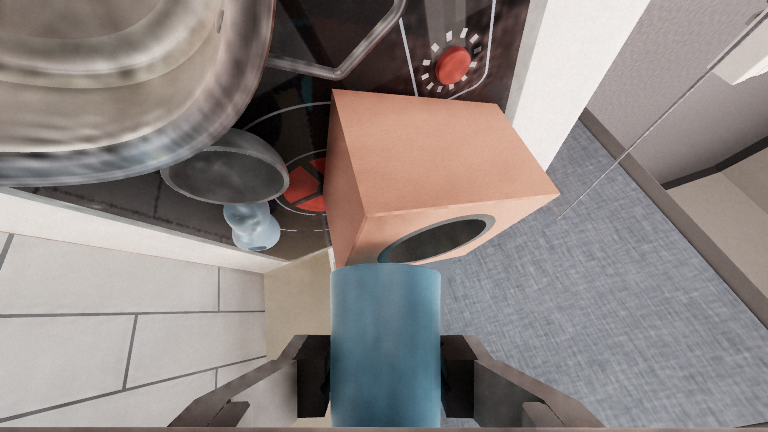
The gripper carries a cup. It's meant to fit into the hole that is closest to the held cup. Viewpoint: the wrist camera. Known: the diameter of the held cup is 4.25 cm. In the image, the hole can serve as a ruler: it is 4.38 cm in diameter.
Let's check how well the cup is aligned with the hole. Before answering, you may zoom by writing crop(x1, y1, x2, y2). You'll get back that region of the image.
crop(170, 22, 580, 432)
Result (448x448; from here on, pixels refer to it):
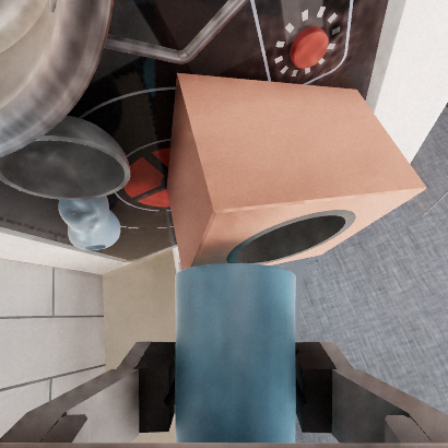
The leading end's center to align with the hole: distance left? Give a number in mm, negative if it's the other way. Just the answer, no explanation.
-23.6
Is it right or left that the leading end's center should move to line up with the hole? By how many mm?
Right, 23.6 mm
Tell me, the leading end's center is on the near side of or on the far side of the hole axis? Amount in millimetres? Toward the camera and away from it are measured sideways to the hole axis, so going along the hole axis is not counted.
Near side, 6.2 mm
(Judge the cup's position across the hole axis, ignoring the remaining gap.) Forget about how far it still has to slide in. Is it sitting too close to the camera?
Yes
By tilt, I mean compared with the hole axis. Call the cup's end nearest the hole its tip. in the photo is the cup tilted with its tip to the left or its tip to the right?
right
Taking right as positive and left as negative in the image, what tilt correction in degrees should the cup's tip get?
-15°
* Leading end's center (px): [235, 277]
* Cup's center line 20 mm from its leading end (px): [235, 339]
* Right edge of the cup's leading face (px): [295, 275]
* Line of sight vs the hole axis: 75°
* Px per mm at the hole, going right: 2.6
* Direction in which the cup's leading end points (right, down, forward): [0.00, -0.90, 0.43]
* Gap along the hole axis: 7.7 mm
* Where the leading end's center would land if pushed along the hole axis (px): [229, 257]
